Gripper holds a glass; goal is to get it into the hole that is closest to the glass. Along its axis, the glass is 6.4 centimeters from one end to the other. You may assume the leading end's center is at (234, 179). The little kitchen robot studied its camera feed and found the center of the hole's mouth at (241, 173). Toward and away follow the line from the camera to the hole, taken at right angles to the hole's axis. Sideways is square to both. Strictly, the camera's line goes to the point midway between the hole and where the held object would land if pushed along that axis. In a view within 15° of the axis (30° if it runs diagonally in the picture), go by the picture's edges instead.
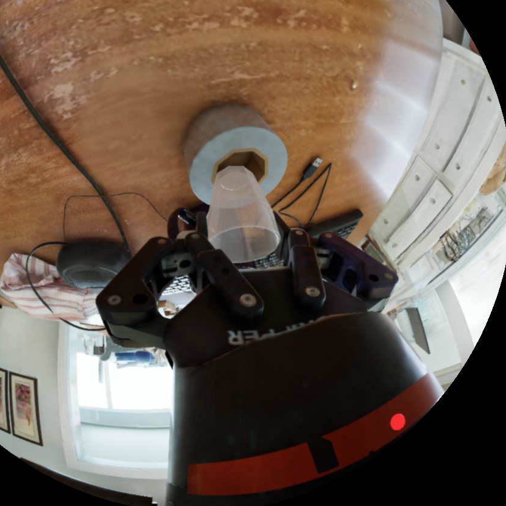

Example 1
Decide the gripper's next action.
Swing the glass's back end 9.3° to the right, pivoting on its leading end. Move the glass 8 mm to the right and 4 mm away from the viewer. Then push it straight in.

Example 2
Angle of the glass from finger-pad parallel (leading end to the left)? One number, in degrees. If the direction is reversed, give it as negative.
-0.6
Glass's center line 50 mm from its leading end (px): (241, 229)
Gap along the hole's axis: 9 mm
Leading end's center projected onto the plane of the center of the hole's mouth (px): (231, 173)
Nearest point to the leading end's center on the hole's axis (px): (244, 179)
